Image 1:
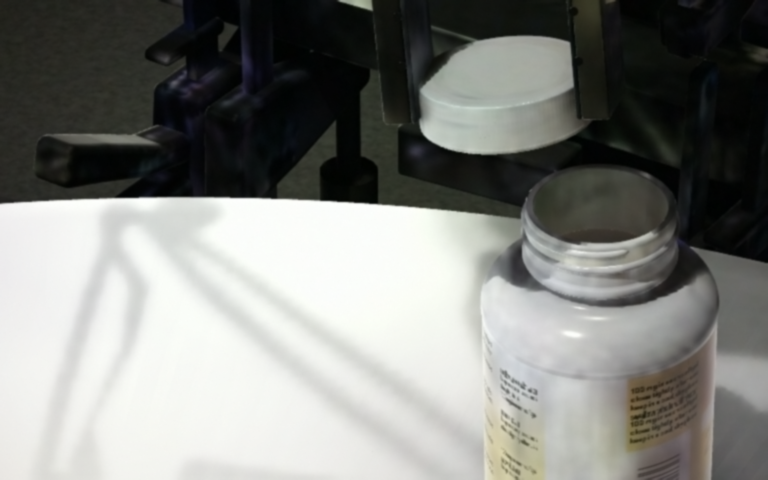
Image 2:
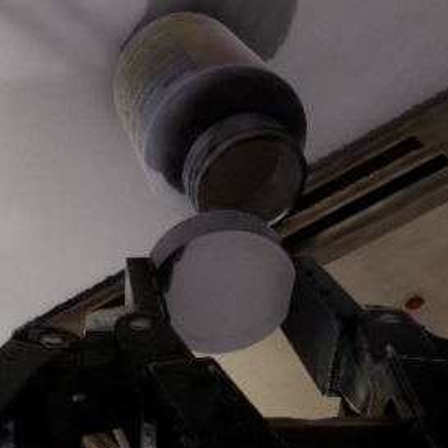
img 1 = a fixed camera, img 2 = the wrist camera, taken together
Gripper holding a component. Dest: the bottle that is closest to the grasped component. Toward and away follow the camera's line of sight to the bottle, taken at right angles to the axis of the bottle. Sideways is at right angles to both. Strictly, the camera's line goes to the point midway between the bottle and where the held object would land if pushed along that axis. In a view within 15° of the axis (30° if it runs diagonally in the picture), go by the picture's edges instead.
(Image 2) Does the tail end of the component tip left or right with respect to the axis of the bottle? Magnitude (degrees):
2.1 deg left
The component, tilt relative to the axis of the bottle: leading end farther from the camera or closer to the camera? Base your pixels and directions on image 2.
farther
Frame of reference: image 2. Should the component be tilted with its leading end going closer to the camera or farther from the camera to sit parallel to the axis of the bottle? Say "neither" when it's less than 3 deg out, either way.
closer
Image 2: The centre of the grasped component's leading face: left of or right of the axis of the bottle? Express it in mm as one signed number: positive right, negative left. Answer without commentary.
-21.8
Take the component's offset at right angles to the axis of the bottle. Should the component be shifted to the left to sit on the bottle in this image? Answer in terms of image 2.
No
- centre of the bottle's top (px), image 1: [600, 204]
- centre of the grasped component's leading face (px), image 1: [508, 115]
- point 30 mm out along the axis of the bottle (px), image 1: [602, 93]
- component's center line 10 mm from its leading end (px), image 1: [504, 75]
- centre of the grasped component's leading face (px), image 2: [214, 274]
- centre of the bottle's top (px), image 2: [252, 187]
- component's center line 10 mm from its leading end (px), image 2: [221, 294]
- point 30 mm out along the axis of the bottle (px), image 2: [290, 242]
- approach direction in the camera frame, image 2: [-0.13, -0.62, 0.77]
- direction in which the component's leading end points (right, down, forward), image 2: [-0.01, -0.53, 0.85]
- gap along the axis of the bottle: 28.5 mm
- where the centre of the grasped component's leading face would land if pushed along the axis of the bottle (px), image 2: [187, 220]
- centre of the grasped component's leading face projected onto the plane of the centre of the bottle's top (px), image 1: [510, 221]
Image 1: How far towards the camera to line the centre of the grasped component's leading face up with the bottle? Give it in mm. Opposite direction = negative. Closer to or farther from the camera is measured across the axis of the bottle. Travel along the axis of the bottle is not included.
-6.8
